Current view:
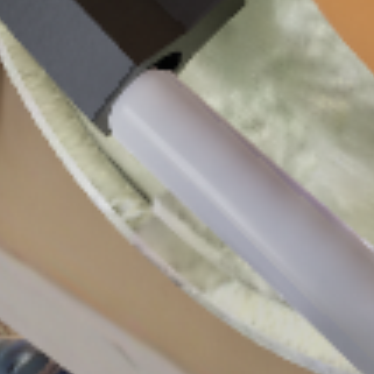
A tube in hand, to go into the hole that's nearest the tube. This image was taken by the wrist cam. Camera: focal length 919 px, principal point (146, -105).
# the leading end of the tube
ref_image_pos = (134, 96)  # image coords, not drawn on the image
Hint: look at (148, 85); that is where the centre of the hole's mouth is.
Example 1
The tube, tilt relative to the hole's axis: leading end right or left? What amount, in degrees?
4.4° left

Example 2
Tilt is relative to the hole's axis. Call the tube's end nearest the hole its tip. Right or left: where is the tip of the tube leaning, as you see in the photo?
left

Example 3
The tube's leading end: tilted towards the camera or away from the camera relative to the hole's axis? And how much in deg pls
3.5° away

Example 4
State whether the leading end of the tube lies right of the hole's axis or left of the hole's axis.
Left

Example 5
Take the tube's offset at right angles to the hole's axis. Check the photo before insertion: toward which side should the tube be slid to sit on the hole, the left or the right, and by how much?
The right, 2.8 mm

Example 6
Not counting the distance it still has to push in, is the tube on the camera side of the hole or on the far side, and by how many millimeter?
On the camera side, 6.7 mm.
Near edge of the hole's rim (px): (140, 75)
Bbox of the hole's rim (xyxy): [114, 51, 181, 118]
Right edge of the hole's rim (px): (181, 52)
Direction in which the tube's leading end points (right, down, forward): [-0.71, -0.55, 0.44]
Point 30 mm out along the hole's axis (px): (287, 231)
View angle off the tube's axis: 71.4°
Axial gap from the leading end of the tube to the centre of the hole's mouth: 1.5 mm
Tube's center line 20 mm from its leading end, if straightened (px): (227, 197)
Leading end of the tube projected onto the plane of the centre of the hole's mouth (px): (127, 89)
